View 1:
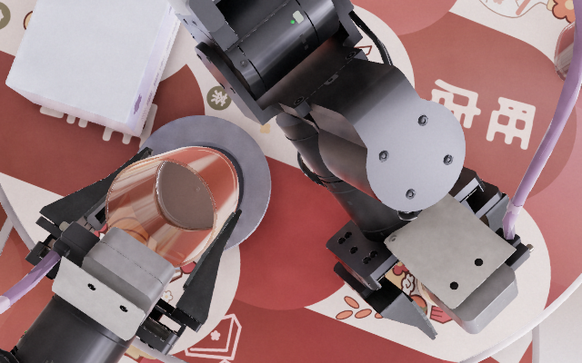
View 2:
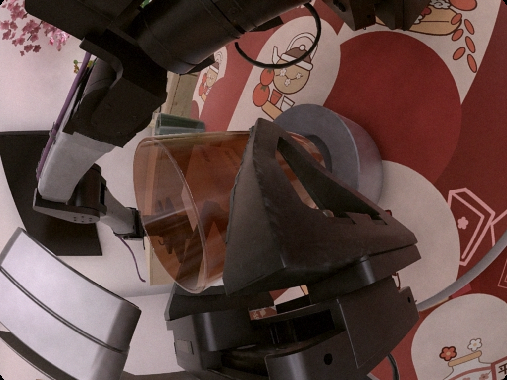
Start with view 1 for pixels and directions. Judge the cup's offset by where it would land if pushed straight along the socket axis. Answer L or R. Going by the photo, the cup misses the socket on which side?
L

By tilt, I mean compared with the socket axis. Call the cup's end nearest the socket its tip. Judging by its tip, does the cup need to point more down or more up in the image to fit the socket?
down

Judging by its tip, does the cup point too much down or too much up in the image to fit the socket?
up

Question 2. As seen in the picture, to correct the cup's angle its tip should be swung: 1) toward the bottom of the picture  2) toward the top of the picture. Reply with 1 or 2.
1

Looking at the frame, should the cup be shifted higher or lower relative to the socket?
Higher

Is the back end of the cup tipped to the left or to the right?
left

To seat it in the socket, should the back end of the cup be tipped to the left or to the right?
right

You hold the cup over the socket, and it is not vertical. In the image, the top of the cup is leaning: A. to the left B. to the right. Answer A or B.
A
